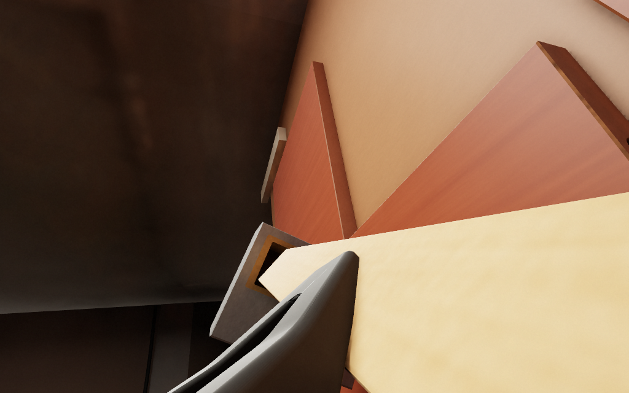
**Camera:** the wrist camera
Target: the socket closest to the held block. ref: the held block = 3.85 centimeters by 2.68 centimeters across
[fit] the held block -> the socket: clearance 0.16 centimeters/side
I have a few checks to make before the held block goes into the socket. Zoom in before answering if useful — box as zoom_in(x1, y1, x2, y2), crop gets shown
zoom_in(200, 160, 430, 390)
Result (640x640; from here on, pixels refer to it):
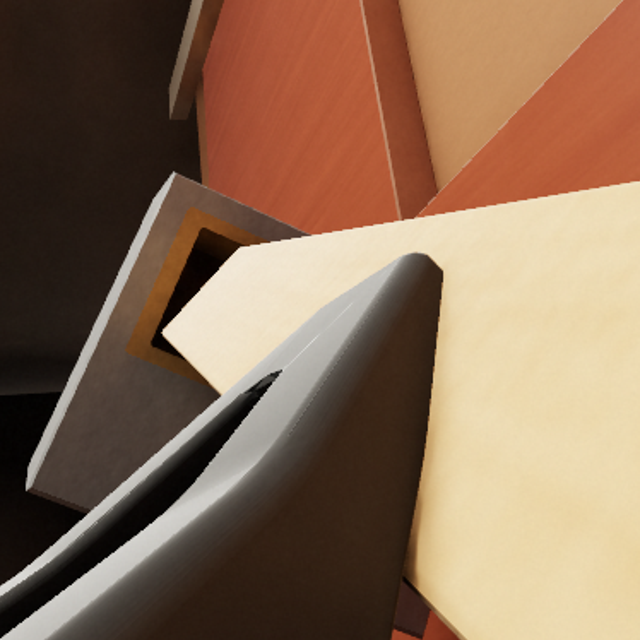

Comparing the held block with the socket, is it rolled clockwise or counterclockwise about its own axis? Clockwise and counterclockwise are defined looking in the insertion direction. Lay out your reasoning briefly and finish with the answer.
Across its leading end, its midline runs from (220, 390) to (297, 301)
Matched to the socket, that would run from (236, 400) to (281, 291)
So it's rolled about 20° clockwise
Final answer: clockwise

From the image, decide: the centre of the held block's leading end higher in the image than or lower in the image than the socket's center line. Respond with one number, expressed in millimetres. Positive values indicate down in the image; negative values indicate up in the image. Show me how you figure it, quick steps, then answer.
Leading end at (259, 344), socket at (255, 318)
Gap along the axis ≈ 3.6 mm
Pushed straight in, it lands at (256, 344)
Its miss has a component of 26.8 px down in the image
Scale that way ≈ 4.3 px/mm
Offset = 26.8 / 4.3 = 6.2 mm
Final answer: 6.2

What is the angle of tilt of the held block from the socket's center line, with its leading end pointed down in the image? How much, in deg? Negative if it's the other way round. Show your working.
Leading end at (259, 344)
50 mm back along its center line: (310, 368)
If it were straight, that would be at (325, 343)
The difference has a component of 24.9 px down in the image
At about 5.79 px/mm, that's 24.9 / 5.79 = 4.3 mm
Its rear end leans asin(4.3 / 50) = 5° that way, so its leading end points up in the image
Final answer: -5

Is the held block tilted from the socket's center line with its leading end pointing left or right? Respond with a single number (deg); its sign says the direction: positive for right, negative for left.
3

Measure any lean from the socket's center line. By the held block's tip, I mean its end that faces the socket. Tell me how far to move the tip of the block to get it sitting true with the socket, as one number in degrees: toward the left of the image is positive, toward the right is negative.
3°

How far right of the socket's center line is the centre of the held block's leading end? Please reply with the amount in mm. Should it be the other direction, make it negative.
0.4

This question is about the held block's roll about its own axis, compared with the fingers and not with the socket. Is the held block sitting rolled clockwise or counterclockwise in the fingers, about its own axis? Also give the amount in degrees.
counterclockwise, 1°
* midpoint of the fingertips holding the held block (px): (547, 451)
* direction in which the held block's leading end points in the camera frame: [-0.25, 0.19, 0.95]
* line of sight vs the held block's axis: 11°
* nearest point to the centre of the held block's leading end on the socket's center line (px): (258, 317)
